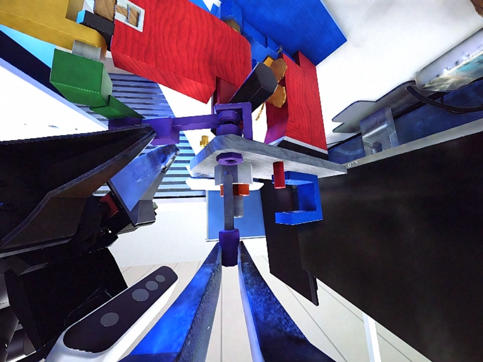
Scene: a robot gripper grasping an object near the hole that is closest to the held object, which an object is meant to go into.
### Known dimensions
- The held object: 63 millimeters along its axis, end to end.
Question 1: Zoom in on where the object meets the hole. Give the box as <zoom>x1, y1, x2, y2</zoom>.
<zoom>190, 130, 290, 230</zoom>
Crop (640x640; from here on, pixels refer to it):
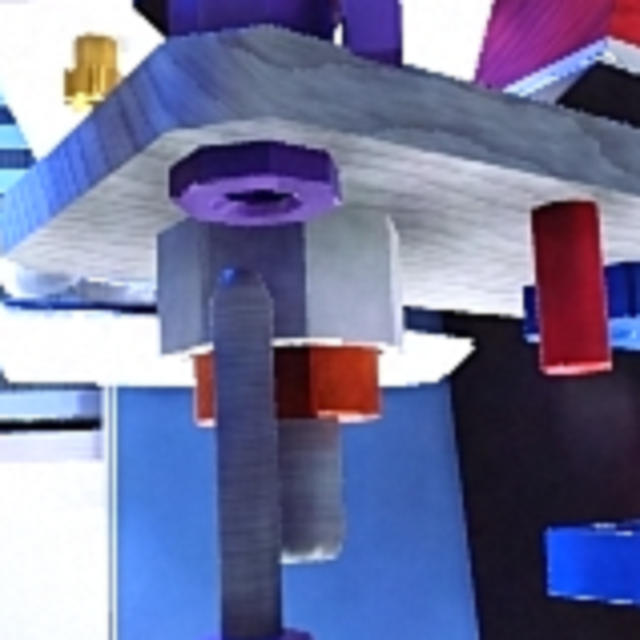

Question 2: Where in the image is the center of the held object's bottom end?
(240, 269)

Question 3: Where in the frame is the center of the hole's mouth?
(256, 203)

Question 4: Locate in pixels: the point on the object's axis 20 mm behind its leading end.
(245, 442)

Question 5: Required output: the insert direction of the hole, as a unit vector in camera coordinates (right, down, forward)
[-0.04, -0.99, 0.16]

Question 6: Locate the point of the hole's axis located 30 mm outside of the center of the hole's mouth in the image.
(264, 472)

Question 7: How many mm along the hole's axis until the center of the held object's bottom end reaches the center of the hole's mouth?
6.6 mm

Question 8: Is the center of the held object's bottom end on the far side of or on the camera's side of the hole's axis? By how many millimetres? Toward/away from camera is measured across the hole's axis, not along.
4.5 mm to the far side

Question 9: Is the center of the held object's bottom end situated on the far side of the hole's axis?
yes

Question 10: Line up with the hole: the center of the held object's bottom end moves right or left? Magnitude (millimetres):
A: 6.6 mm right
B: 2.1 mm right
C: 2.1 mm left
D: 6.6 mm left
B

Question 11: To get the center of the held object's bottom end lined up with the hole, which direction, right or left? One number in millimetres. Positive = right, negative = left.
2.1
